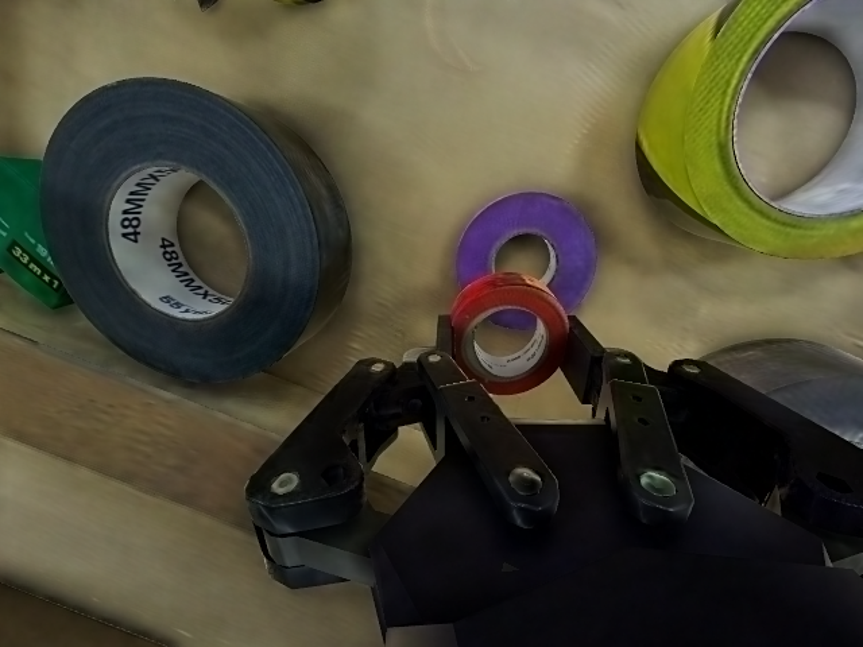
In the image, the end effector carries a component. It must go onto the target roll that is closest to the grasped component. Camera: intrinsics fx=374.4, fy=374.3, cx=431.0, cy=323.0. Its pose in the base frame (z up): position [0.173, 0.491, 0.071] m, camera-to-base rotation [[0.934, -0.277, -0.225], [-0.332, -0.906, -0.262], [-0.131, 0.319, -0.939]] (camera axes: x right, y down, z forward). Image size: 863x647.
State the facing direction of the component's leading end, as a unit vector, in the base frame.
[-0.06, 0.15, -0.99]

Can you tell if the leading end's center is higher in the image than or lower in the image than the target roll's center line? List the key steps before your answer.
Leading end at (503, 326), target roll at (525, 265)
Gap along the axis ≈ 38.7 mm
Pushed straight on, it lands at (499, 303)
Its miss has a component of 39.1 px toward the bottom of the picture
Scale that way ≈ 1.81 px/mm
Offset = 39.1 / 1.81 = 21.6 mm
=> Lower

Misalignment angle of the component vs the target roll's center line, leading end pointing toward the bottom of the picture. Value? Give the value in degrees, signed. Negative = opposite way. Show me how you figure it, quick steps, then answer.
Leading end at (503, 326)
10 mm back along its center line: (506, 336)
If it were straight, that would be at (504, 334)
The difference has a component of 2.6 px toward the bottom of the picture
At about 2.17 px/mm, that's 2.6 / 2.17 = 1.2 mm
Its rear end leans asin(1.2 / 10) = 7° that way, so its leading end points toward the top of the picture
=> -7

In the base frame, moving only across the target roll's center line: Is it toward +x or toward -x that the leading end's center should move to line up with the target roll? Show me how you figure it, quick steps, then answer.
Move to the right ≈ 12.3 mm, along [0.94, -0.33, 0.00]
Move toward the bottom of the picture ≈ -21.6 mm, along [-0.33, -0.94, 0.00]
x: 12.3 × 0.94 + -21.6 × -0.33 = 18.7 mm
=> +x

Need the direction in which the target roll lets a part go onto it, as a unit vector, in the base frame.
[0.00, 0.00, -1.00]

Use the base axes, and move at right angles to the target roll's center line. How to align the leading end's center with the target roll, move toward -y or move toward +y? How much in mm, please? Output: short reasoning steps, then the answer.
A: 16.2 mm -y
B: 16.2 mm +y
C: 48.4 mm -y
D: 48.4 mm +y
Move to the right ≈ 12.3 mm, along [0.94, -0.33, 0.00]
Move toward the bottom of the picture ≈ -21.6 mm, along [-0.33, -0.94, 0.00]
y: 12.3 × -0.33 + -21.6 × -0.94 = 16.2 mm
=> B

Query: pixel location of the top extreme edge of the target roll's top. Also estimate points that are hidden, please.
(531, 191)

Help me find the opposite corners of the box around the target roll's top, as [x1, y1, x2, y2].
[456, 191, 597, 330]

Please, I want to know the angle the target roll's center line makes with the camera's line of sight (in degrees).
12

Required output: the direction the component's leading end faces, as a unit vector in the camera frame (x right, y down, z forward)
[0.02, -0.43, 0.90]

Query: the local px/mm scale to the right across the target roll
1.9

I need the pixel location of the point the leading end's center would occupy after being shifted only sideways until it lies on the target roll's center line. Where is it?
(534, 280)
